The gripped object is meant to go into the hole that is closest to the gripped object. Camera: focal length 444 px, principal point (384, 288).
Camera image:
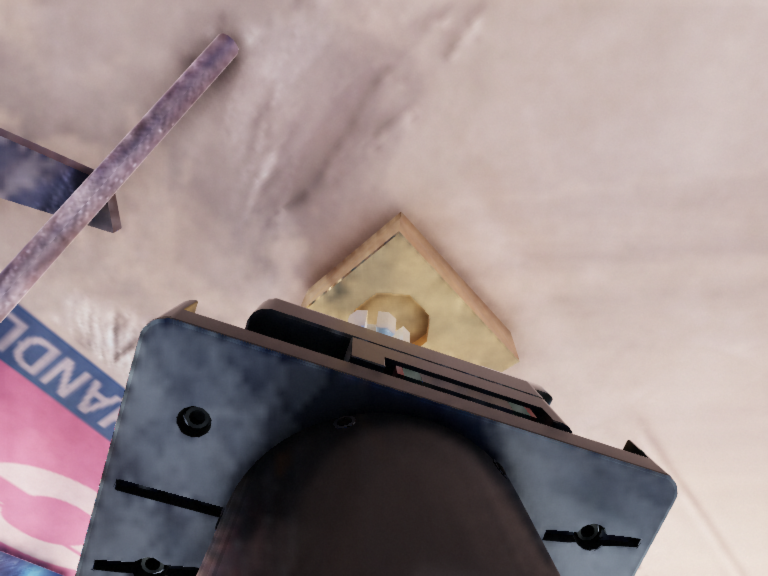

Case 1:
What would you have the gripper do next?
Move the gripped object 7.4 mm to the right and 7.9 mm away from the viewer. Then guide it straight in.
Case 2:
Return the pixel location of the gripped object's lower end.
(371, 341)
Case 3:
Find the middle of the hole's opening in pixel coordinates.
(391, 326)
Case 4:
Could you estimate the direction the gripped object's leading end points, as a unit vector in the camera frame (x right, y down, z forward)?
[0.07, -0.48, 0.88]
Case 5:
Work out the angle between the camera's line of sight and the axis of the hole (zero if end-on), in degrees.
33°
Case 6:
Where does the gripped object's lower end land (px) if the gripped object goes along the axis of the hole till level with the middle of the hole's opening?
(377, 309)
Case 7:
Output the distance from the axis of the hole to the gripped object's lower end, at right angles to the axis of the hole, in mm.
10.8 mm
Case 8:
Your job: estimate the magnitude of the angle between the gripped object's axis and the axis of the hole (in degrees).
0°
